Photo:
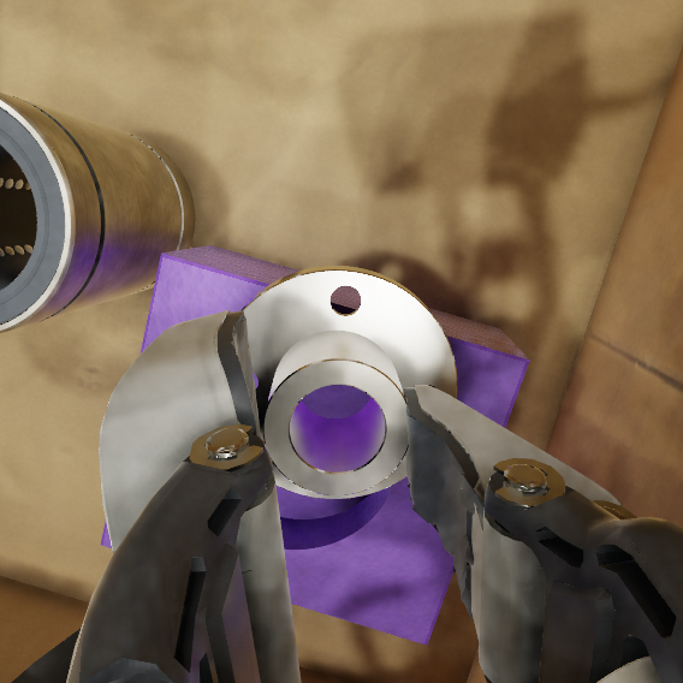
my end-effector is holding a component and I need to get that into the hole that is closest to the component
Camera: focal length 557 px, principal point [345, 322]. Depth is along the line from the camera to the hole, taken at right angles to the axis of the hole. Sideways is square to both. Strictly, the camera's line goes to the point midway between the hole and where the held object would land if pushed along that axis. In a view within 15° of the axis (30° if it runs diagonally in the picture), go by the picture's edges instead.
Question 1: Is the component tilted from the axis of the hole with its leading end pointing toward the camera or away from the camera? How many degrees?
toward, 1°
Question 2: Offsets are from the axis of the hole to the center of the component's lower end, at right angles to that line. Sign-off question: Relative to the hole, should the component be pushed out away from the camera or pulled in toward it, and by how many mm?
Out away from the camera, 26 mm
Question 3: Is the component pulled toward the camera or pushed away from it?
pulled
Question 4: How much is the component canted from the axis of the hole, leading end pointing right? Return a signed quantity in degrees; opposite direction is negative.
-8
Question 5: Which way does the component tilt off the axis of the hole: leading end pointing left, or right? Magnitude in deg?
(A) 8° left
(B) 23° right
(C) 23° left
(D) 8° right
A
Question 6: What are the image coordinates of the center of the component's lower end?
[335, 381]
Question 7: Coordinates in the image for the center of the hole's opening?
[287, 447]
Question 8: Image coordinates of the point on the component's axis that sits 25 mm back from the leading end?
[337, 427]
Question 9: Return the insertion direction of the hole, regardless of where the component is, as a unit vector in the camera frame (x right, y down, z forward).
[0.08, -0.18, 0.98]
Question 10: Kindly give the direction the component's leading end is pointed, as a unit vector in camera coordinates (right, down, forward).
[-0.03, -0.25, 0.97]
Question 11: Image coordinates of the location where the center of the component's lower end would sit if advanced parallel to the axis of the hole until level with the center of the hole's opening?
[340, 368]
